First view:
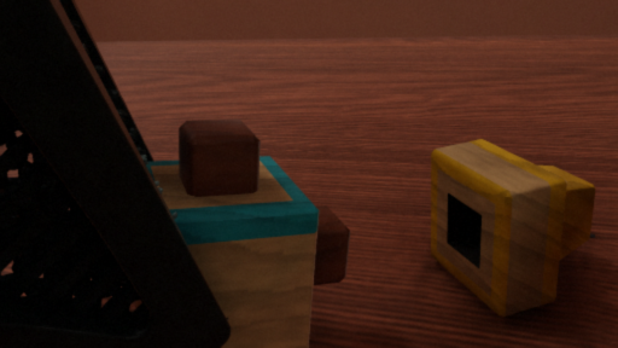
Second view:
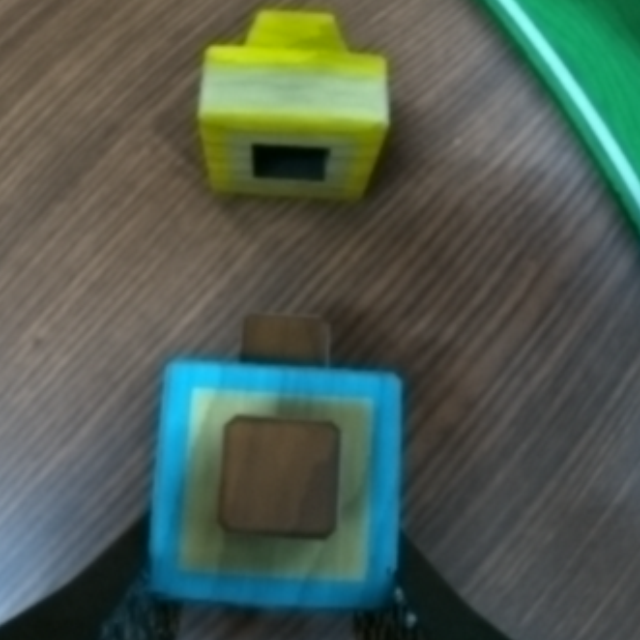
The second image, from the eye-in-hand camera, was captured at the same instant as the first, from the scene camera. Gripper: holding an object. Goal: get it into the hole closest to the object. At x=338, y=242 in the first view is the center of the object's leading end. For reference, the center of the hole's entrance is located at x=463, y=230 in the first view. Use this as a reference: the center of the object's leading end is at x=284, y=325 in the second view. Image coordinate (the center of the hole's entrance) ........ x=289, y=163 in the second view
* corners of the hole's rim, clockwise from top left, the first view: x=447, y=192, x=481, y=215, x=479, y=269, x=446, y=243
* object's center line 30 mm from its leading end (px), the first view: x=201, y=256
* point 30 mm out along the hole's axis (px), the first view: x=347, y=259
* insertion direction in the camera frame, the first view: [0.94, -0.20, 0.29]
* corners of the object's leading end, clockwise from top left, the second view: x=242, y=307, x=330, y=313, x=322, y=341, x=244, y=336
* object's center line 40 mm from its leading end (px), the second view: x=269, y=578
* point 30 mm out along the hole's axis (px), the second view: x=282, y=320
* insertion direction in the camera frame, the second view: [0.06, -0.99, 0.13]
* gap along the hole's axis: 31.9 mm
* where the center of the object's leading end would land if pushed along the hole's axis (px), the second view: x=292, y=151
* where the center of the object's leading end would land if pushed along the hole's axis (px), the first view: x=464, y=211
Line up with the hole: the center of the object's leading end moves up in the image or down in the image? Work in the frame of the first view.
down
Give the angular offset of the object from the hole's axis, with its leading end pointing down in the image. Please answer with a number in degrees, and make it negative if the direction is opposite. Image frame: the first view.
8
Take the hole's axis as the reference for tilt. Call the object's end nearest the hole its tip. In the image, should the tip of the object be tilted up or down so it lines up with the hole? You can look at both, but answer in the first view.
up
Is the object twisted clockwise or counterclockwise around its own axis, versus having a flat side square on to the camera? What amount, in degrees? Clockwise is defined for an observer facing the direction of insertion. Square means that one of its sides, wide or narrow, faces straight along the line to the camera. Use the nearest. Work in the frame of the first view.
clockwise, 28°
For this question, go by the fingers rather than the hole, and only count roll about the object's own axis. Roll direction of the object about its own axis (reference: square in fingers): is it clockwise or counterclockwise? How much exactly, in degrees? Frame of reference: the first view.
clockwise, 1°
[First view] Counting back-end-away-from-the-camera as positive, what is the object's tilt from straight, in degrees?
-4 degrees
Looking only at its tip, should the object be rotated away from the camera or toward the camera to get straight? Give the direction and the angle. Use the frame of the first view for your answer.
Toward the camera, 4°
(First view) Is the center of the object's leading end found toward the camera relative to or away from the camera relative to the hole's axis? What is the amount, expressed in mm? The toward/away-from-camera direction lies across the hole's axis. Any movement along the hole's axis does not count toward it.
toward, 2.9 mm
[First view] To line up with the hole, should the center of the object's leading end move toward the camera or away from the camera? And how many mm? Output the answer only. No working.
away, 2.9 mm
